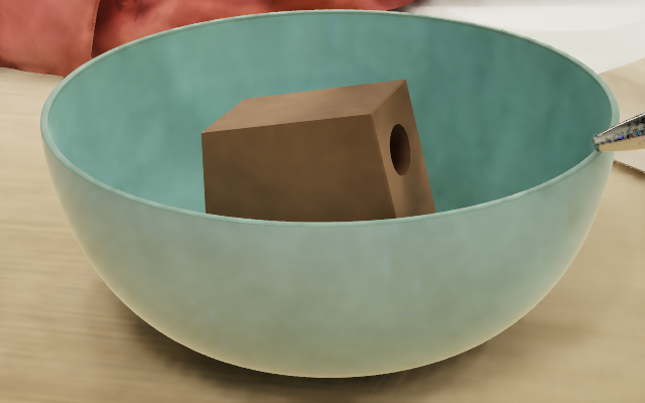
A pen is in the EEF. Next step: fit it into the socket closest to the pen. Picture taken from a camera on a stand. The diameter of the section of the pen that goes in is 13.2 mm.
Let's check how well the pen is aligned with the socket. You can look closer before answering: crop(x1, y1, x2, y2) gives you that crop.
crop(245, 3, 645, 403)
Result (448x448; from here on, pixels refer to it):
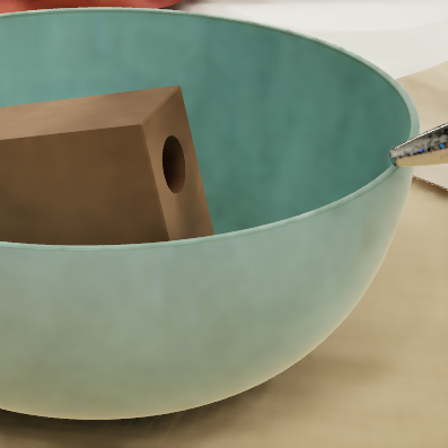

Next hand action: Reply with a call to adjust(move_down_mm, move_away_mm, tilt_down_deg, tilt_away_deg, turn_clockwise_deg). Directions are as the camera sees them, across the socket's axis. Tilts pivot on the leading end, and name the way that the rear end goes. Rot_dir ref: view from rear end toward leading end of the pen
adjust(-3.5, -4.1, 10, -7, 0)
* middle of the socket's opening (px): [174, 164]
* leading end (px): [391, 158]
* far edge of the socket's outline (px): [185, 163]
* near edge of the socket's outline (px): [162, 165]
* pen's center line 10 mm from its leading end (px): [432, 147]
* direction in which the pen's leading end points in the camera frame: [-0.91, 0.25, 0.32]

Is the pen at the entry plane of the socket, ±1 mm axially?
no
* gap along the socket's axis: 53.7 mm
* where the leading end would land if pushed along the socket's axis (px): [181, 178]
